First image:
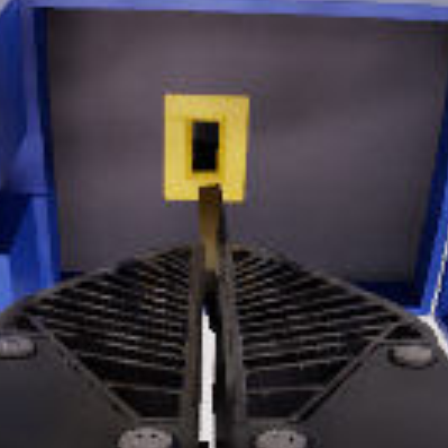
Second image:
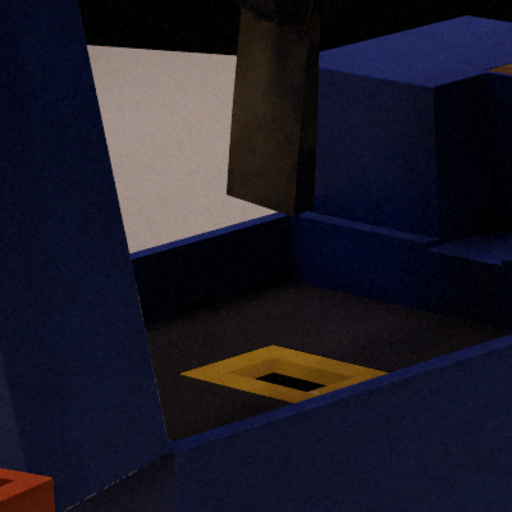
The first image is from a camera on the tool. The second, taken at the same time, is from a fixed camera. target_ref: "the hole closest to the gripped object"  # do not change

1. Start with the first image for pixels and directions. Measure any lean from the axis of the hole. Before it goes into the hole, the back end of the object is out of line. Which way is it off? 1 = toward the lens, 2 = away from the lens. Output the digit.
1
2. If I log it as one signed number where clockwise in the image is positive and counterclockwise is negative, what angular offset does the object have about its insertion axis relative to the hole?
-9.2°
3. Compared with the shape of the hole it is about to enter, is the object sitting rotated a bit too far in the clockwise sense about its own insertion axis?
No
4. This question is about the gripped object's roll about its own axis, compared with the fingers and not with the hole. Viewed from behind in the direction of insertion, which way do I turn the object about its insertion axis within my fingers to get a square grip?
Clockwise
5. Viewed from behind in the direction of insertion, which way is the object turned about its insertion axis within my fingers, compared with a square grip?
Anticlockwise
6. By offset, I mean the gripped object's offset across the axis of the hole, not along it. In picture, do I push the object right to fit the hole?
No
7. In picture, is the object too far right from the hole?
Yes
